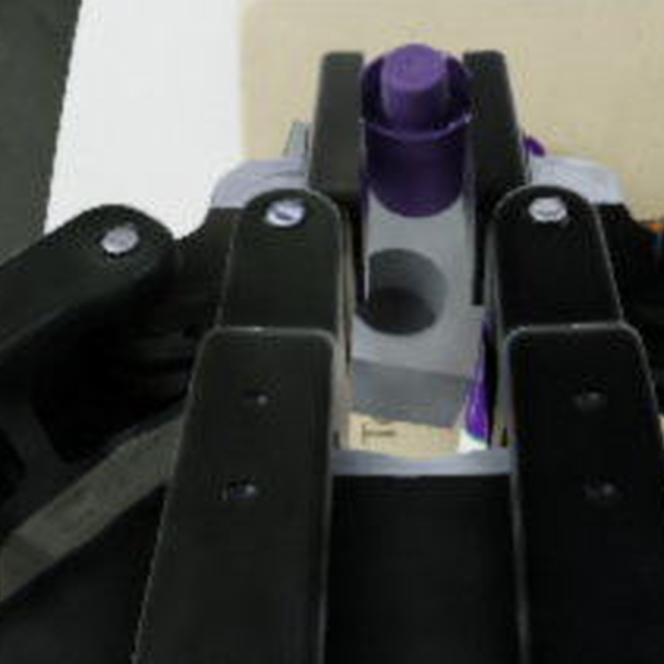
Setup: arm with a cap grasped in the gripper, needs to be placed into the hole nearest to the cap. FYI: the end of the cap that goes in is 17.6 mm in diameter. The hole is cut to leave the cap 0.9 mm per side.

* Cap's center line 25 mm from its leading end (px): (415, 83)
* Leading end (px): (417, 179)
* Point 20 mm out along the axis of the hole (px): (407, 239)
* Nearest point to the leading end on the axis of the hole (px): (413, 207)
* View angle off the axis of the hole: 27°
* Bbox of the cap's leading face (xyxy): [369, 142, 464, 219]
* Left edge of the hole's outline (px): (348, 281)
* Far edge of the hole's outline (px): (405, 249)
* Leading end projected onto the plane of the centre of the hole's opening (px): (401, 266)
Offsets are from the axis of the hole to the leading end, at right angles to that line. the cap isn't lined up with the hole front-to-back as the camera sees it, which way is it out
back, away from the camera
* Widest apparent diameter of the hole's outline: 102 px
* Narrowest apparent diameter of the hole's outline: 87 px
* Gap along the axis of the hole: 30.8 mm
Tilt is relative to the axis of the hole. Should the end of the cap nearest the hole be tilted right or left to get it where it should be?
left
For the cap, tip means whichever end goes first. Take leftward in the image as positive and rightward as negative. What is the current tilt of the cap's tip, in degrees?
-6°
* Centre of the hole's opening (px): (398, 290)
